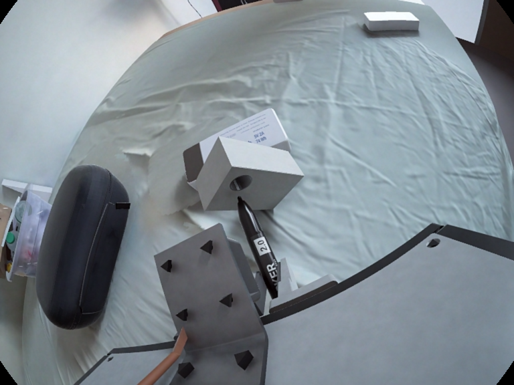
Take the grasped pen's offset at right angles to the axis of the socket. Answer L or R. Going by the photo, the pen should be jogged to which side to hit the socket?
R
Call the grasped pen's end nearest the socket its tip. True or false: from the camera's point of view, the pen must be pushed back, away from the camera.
False
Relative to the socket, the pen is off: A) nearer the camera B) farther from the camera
B
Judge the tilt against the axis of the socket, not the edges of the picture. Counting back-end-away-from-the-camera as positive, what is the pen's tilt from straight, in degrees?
3.4 degrees
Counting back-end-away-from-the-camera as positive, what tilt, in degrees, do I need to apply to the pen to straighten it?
-3.4 degrees
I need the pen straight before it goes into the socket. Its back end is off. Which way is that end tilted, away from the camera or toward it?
Away from the camera.
